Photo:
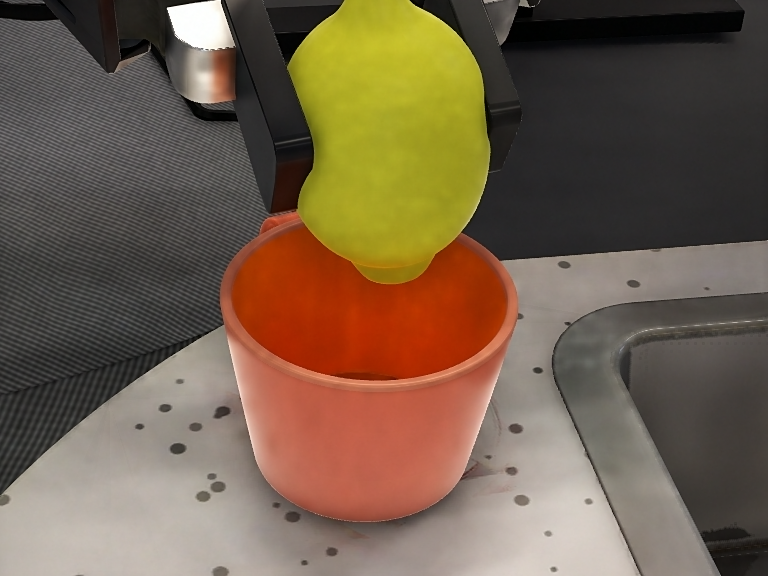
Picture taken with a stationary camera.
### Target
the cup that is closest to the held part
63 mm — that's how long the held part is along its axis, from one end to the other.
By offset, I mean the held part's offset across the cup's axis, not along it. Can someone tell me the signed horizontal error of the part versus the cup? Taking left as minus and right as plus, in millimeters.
+4.5 mm

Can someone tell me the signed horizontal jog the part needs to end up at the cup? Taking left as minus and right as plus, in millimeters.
-4.5 mm

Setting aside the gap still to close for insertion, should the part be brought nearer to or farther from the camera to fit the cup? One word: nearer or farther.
nearer

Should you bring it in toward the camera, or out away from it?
In toward the camera

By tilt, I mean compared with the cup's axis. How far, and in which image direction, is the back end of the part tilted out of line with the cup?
6.3° to the left

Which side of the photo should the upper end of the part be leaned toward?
The right.

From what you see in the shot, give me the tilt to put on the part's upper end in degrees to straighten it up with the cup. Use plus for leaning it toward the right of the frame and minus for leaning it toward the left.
6.3°

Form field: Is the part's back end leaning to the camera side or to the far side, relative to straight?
The back end leans 2.5° to the far side.

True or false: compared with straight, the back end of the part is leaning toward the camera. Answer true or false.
false

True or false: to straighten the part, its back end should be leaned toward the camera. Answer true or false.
true
